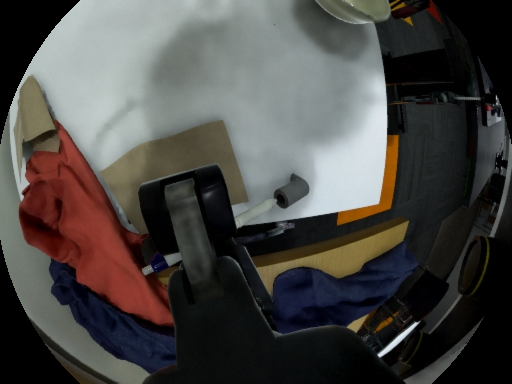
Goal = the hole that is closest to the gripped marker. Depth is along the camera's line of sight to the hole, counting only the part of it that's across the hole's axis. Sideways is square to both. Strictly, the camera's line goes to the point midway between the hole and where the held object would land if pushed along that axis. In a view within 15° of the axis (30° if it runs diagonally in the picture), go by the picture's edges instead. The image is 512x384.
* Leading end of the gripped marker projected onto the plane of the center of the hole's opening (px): (279, 198)
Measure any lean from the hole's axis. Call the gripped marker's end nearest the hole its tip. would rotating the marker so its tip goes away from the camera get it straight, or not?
no
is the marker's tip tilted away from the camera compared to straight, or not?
yes
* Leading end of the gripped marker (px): (276, 200)
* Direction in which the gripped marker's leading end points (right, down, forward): [0.74, -0.36, 0.57]
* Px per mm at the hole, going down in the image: 0.9
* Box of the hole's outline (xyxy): [276, 194, 285, 204]
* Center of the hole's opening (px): (280, 199)
